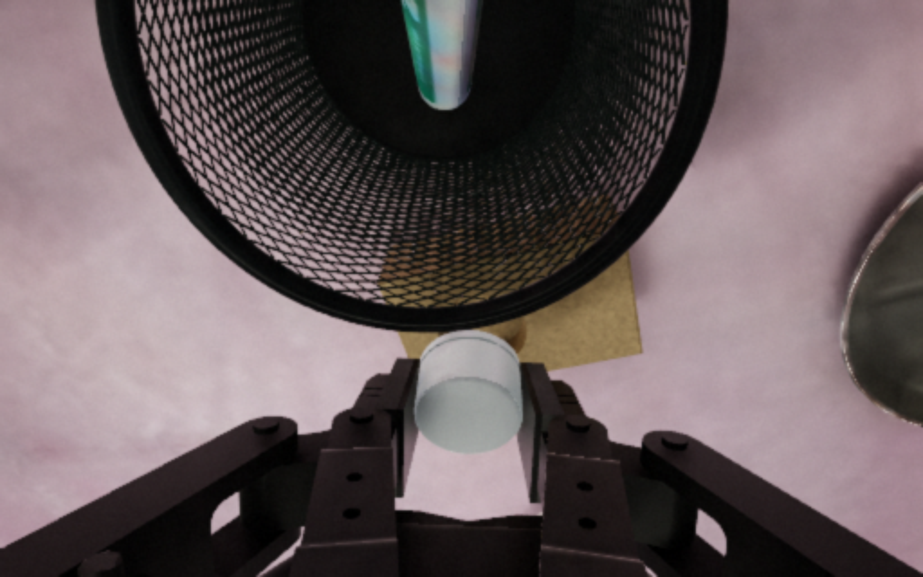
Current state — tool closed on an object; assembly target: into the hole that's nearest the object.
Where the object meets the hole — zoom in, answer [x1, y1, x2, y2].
[350, 250, 620, 520]
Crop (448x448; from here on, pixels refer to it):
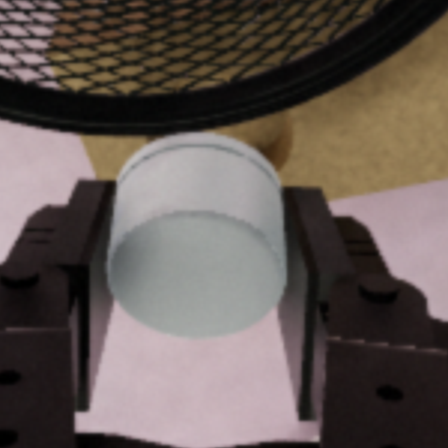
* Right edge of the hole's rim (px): (294, 138)
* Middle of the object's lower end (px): (198, 198)
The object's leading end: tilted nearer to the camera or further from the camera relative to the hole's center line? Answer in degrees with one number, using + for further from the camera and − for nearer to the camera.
-2
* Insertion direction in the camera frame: [0.03, -0.51, 0.86]
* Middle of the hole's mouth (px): (220, 137)
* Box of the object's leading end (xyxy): [115, 131, 282, 259]
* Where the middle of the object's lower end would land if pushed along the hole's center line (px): (201, 113)
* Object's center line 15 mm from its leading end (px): (196, 260)
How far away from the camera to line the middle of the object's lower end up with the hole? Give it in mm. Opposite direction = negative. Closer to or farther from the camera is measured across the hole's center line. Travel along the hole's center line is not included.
6
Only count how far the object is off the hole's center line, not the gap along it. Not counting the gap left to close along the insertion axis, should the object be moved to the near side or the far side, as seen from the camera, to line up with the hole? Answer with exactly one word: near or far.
far
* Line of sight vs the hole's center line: 36°
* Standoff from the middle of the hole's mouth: 27 mm
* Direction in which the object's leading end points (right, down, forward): [0.03, -0.55, 0.84]
